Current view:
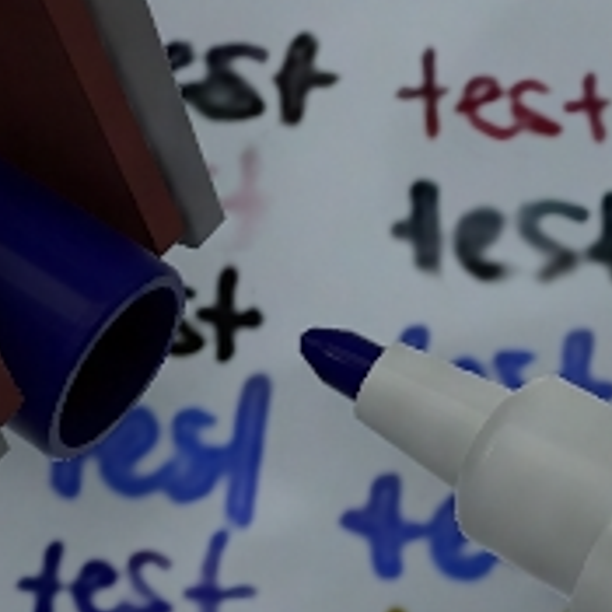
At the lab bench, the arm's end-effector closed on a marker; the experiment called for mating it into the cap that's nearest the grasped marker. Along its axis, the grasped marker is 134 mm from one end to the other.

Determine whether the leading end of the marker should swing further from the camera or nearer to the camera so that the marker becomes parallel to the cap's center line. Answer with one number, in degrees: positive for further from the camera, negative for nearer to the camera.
-2

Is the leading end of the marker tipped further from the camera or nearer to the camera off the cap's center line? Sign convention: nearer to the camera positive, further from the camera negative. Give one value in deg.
-2

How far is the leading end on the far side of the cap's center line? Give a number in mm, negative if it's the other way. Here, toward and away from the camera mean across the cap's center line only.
2.1

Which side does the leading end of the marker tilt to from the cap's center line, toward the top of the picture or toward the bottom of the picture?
Down

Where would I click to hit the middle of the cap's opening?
[119, 368]

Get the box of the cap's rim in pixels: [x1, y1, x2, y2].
[58, 287, 176, 447]

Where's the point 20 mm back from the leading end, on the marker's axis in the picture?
[540, 473]

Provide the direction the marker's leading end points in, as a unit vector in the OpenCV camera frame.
[-0.80, -0.49, 0.35]

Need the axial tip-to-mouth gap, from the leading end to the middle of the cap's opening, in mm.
9.2 mm

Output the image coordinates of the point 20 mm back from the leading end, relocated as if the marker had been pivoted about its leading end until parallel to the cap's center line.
[533, 488]

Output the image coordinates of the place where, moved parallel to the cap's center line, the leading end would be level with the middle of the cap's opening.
[197, 268]

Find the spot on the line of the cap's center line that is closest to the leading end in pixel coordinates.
[220, 436]
